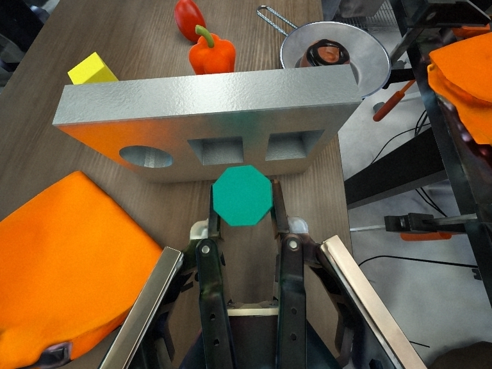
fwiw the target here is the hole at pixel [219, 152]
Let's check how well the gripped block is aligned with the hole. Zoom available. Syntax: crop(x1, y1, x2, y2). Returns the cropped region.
crop(150, 70, 350, 270)
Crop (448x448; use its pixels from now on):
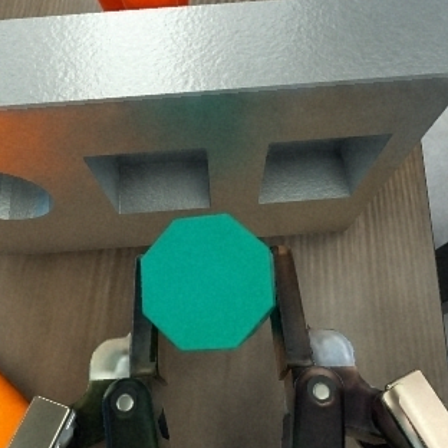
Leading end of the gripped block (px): (215, 228)
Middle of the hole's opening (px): (156, 185)
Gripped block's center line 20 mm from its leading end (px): (219, 289)
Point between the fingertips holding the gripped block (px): (215, 261)
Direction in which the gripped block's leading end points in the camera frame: [-0.06, -0.99, 0.12]
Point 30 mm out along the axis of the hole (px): (158, 268)
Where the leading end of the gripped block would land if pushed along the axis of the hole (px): (211, 178)
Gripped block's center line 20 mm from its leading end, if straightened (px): (220, 288)

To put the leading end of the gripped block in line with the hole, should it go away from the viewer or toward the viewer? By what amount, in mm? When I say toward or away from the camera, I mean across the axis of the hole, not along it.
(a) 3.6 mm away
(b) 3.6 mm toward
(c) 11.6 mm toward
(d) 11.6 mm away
a

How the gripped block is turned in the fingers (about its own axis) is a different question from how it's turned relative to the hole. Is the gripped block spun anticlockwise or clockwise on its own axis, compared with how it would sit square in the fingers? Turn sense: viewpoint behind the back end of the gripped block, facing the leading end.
Anticlockwise

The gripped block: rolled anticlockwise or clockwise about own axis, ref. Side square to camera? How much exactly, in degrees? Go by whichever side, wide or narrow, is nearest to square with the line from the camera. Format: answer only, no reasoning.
11 deg anticlockwise

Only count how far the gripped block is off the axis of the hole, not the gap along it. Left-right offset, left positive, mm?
-19.3 mm

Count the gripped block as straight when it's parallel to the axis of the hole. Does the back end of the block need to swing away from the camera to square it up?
No

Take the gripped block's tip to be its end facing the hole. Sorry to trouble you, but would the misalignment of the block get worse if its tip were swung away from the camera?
No

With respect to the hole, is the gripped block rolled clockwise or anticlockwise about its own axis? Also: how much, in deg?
12 deg anticlockwise

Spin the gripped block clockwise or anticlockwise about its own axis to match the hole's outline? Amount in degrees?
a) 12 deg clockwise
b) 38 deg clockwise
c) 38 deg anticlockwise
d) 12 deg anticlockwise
a
